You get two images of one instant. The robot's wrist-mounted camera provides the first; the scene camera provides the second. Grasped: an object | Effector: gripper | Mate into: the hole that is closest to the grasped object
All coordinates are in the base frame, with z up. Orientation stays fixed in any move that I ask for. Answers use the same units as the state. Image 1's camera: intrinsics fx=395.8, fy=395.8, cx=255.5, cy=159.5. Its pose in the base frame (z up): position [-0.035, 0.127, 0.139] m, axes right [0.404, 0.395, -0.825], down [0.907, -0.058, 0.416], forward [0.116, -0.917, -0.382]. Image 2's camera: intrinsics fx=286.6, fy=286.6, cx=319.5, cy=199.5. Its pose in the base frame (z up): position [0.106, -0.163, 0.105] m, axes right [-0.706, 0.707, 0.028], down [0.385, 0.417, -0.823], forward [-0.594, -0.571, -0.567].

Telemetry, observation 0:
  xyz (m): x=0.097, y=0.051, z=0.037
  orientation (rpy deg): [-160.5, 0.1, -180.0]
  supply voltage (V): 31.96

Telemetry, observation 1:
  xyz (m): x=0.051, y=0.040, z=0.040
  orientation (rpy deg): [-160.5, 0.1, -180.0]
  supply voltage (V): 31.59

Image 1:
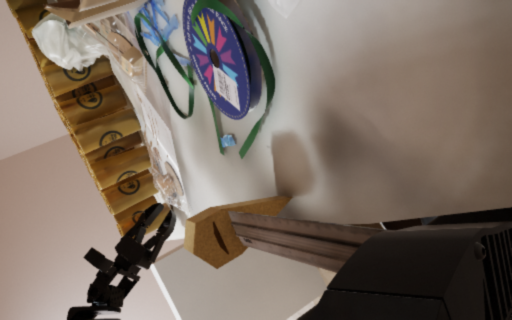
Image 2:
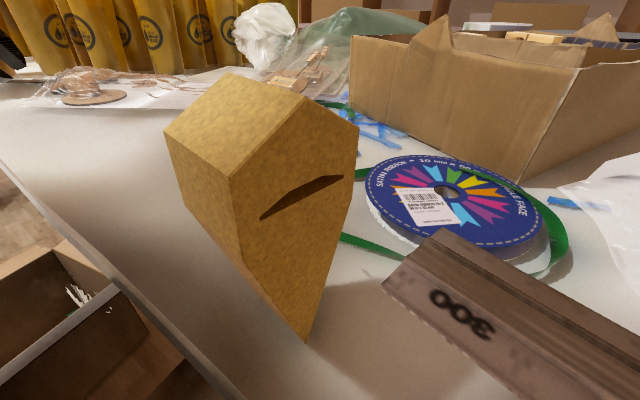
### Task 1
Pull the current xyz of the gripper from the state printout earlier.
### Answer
x=0.051, y=0.040, z=0.040
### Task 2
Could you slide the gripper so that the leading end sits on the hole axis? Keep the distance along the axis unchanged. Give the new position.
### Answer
x=0.061, y=0.040, z=0.048
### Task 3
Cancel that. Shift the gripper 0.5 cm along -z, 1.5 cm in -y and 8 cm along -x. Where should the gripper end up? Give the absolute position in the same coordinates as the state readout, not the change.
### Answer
x=-0.029, y=0.025, z=0.035
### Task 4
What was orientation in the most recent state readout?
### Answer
[-160.5, 0.1, -180.0]
